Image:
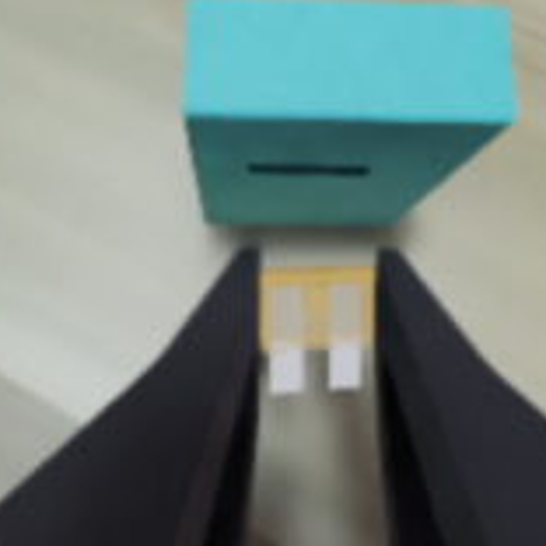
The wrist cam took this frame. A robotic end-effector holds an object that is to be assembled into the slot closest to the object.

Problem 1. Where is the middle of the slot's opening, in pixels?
(309, 170)
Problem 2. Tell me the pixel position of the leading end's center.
(316, 269)
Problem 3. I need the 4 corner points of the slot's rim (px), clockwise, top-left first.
(248, 164), (373, 167), (367, 175), (247, 172)
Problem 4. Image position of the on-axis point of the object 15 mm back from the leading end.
(315, 369)
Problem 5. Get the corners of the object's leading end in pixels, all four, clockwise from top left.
(252, 268), (370, 264), (380, 269), (258, 274)
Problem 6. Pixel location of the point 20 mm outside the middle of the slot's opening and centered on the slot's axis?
(310, 301)
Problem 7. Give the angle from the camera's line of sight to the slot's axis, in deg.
76°
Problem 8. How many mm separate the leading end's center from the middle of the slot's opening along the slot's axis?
15.3 mm
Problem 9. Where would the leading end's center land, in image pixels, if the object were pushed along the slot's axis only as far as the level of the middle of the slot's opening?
(315, 169)
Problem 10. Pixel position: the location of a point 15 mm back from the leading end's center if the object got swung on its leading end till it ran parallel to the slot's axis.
(317, 375)
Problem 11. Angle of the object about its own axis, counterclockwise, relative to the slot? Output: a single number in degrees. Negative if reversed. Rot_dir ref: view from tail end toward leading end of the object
-9
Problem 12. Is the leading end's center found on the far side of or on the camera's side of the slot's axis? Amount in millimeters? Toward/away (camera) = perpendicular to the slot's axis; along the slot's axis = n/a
Hard to tell from this view: somewhere between 2.0 mm to the camera's side and 8.0 mm to the far side. A closer look or another angle would help.
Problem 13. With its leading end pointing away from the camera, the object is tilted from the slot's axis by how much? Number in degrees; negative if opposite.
-17
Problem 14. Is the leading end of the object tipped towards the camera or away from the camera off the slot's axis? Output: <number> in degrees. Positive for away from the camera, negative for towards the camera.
-17
